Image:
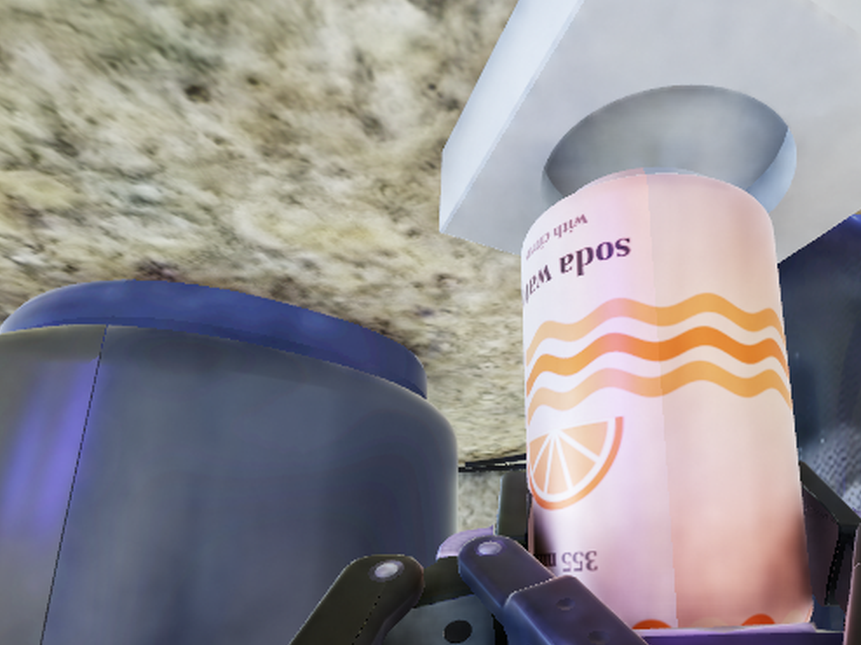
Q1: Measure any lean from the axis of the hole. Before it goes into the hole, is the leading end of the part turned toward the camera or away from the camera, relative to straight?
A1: toward
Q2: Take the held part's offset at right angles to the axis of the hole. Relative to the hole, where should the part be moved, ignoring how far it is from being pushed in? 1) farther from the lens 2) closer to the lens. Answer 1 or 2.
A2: 1
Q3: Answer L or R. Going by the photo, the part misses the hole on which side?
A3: L
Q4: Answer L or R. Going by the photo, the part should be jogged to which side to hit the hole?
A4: R
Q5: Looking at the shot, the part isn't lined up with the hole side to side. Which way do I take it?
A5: Right
